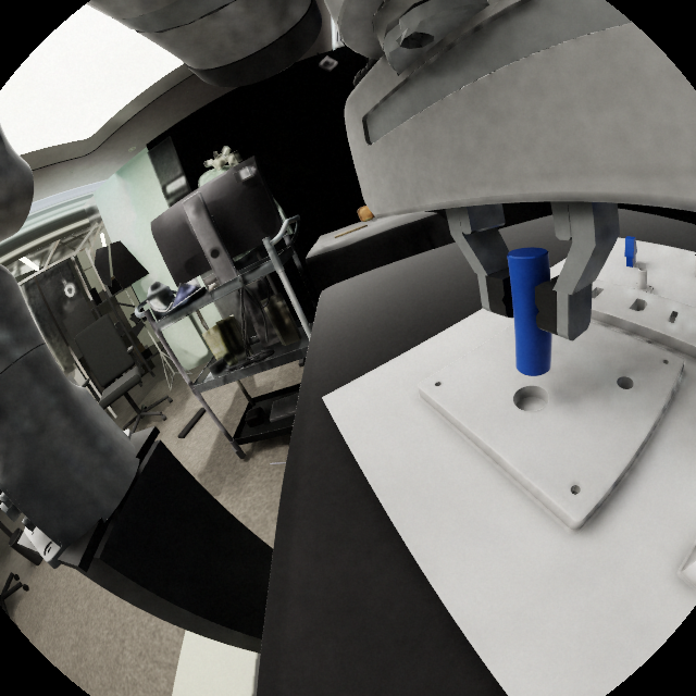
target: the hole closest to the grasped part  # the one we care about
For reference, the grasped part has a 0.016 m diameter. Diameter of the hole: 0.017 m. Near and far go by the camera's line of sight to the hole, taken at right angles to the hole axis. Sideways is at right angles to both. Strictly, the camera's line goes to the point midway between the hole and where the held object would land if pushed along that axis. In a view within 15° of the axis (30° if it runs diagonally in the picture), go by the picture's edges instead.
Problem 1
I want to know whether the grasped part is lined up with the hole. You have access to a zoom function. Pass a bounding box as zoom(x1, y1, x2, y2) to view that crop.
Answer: zoom(436, 180, 696, 440)
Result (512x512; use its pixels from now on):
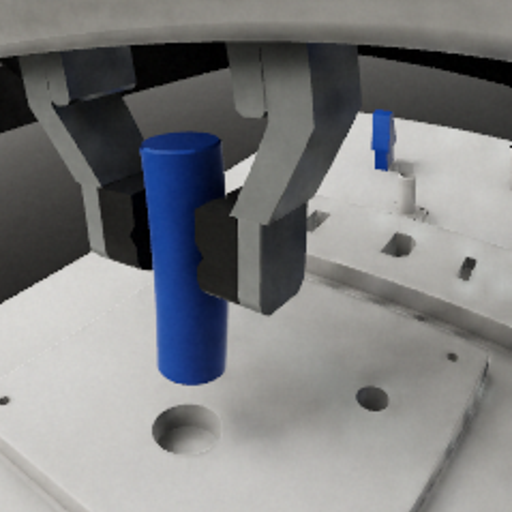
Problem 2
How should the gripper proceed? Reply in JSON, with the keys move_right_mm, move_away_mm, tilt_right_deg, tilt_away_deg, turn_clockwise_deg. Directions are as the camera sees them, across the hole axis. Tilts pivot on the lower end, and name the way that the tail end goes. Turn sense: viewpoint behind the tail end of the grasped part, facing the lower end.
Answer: {"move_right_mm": -1.2, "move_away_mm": -1.8, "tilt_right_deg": -3, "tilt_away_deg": -3, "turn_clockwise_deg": 0}
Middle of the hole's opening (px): (187, 427)
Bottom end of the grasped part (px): (191, 365)
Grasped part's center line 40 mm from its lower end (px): (185, 187)
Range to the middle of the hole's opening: 14.5 cm
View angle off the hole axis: 47°
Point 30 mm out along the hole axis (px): (184, 318)
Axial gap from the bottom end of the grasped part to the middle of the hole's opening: 16.6 mm
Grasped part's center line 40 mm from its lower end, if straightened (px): (177, 191)
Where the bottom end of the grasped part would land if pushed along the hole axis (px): (192, 422)
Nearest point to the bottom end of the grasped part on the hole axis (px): (186, 370)
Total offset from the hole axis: 2.2 mm
